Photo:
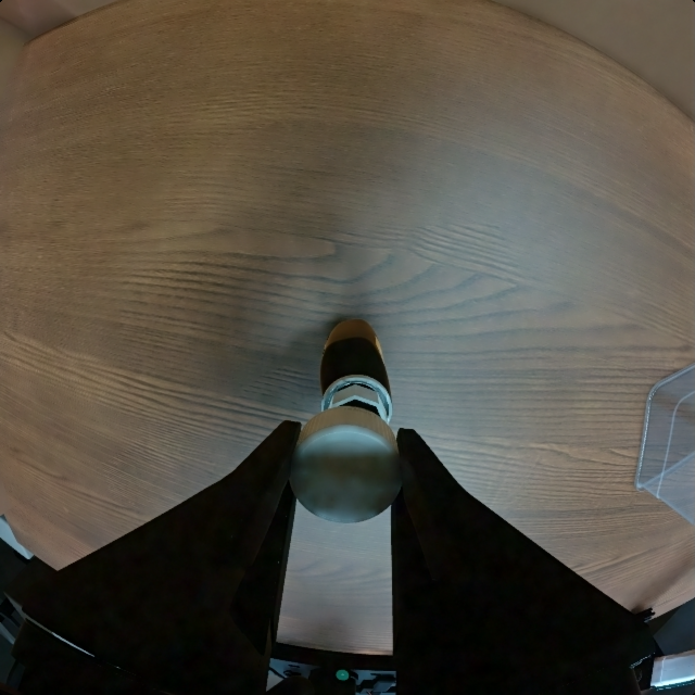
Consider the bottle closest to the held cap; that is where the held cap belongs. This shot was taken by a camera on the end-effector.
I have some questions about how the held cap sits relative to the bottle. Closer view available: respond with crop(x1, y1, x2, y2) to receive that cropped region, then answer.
crop(240, 320, 430, 510)
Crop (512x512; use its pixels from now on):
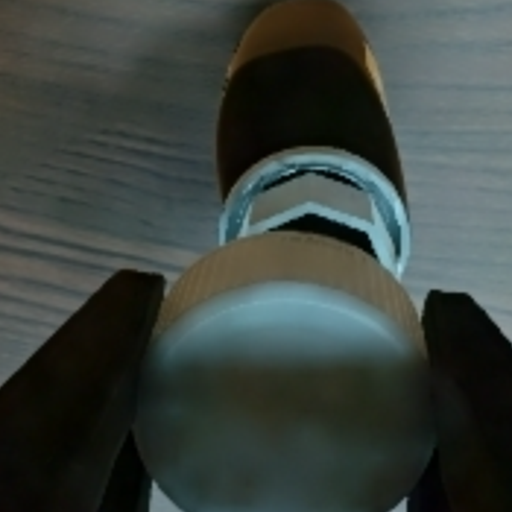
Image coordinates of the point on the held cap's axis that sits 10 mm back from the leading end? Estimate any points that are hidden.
[285, 401]
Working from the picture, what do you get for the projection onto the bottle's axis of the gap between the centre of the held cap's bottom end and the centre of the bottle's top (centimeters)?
3.0
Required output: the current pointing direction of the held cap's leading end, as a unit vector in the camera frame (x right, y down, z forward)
[0.02, -0.11, 0.99]
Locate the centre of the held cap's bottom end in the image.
[287, 360]
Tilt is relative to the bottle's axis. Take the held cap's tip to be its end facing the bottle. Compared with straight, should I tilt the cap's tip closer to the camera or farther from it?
Closer to the camera.
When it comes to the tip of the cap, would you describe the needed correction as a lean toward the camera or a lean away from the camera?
Toward
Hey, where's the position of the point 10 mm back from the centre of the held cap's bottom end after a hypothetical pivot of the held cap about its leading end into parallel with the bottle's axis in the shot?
[284, 411]
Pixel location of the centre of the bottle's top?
[312, 282]
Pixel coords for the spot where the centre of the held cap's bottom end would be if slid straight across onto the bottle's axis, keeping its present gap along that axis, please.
[310, 401]
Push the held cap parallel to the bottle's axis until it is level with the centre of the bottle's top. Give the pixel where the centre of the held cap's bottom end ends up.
[295, 247]
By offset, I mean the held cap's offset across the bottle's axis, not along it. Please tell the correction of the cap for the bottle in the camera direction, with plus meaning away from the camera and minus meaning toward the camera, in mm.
+5 mm
